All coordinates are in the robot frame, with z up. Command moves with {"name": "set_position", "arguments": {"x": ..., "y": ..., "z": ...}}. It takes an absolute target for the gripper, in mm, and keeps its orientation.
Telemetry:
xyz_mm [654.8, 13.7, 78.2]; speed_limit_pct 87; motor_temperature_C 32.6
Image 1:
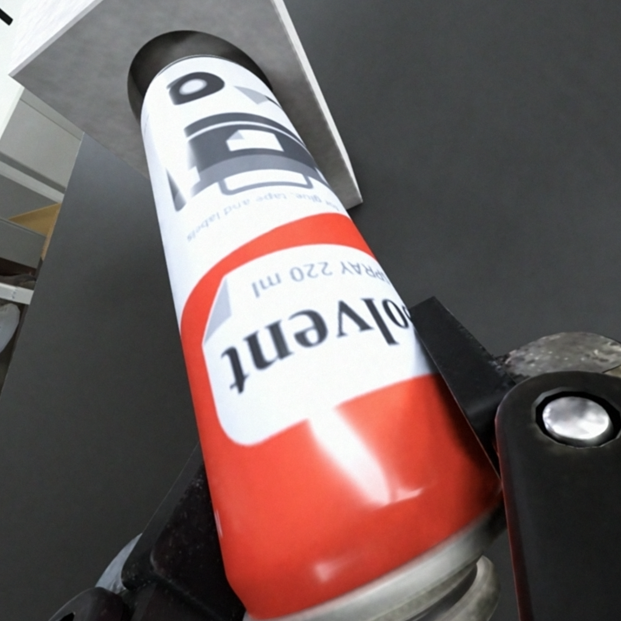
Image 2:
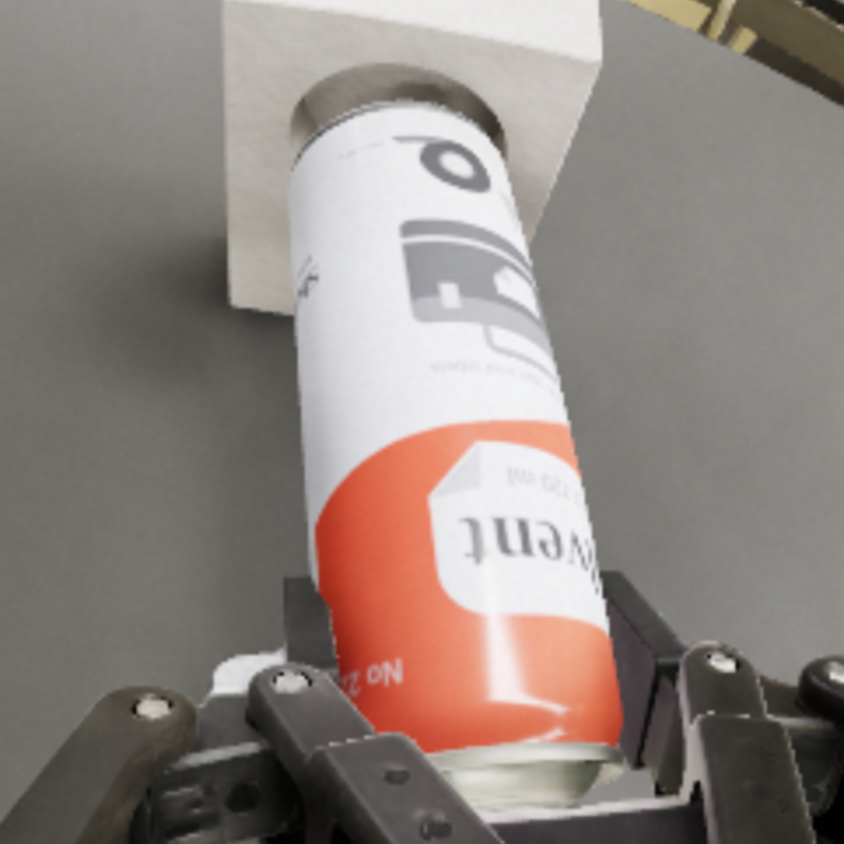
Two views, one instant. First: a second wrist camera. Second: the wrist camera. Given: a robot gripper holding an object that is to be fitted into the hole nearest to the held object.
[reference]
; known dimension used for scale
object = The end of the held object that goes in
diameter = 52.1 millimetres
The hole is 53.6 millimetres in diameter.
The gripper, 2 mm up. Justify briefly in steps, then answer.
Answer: Now at [654.8, 13.7, 78.2]
Move by [0.0, 0.0, 2.0]
x: 654.8 + 0.0 = 654.8
y: 13.7 + 0.0 = 13.7
z: 78.2 + 2.0 = 80.2
=> {"name": "set_position", "arguments": {"x": 654.8, "y": 13.7, "z": 80.2}}
